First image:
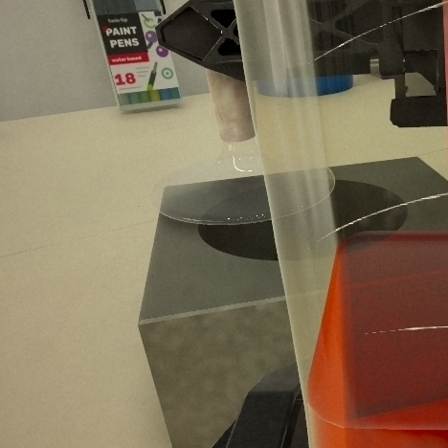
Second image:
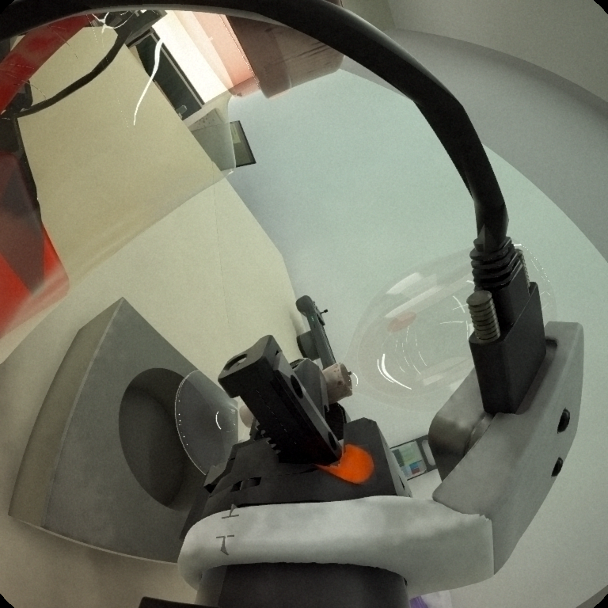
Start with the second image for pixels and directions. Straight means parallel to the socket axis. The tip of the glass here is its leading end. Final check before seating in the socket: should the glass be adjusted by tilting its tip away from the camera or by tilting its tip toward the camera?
It should be adjusted by tilting its tip 2° toward the camera.
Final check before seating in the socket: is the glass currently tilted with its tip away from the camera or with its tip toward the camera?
It is tilted with its tip 2° away from the camera.
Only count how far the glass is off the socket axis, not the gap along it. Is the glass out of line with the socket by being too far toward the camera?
No
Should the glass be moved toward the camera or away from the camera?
toward the camera
